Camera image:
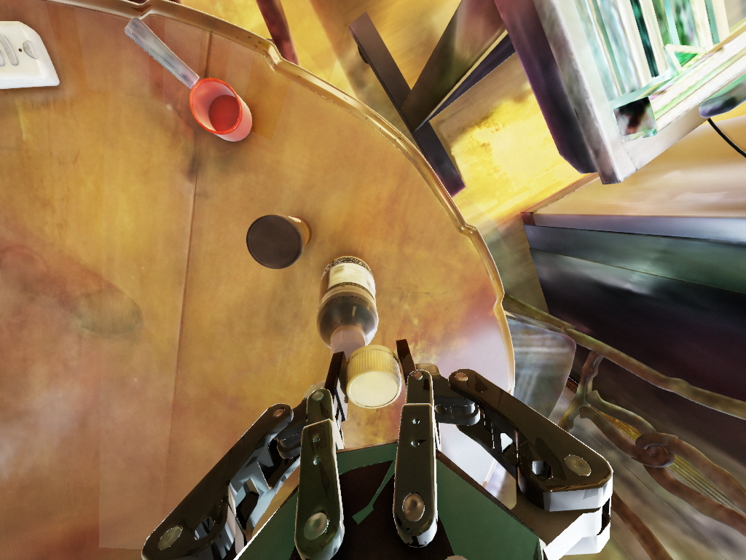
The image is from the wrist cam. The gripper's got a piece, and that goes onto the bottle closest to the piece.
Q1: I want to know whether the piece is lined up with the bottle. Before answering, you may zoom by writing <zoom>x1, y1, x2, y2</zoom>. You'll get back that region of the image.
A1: <zoom>300, 290, 440, 430</zoom>
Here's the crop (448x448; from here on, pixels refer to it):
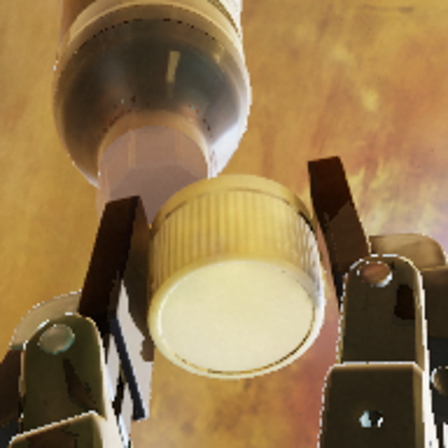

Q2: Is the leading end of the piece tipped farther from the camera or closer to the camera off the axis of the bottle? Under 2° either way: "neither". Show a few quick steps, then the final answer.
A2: If it were straight, the piece would be seen about 35° from end-on
It's seen about 45° from end-on
Its rear end leans 45 - 35 = 10° farther from the camera, so its leading end points closer to the camera
So: Closer

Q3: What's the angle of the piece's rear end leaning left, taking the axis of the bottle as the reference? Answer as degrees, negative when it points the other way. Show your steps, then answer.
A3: Leading end at (232, 239)
20 mm back along its center line: (238, 322)
If it were straight, that would be at (244, 306)
The difference has a component of 7.1 px left
At about 5.66 px/mm, that's 7.1 / 5.66 = 1.3 mm
Its rear end leans asin(1.3 / 20) = 4° that way, so its leading end points right
So: 4
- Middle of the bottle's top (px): (160, 216)
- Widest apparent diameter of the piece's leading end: 165 px
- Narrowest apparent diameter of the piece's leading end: 125 px
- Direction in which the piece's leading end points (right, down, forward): [-0.06, -0.44, 0.90]
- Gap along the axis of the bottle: 10.1 mm
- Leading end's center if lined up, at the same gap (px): (161, 244)
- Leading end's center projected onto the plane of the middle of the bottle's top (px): (226, 211)
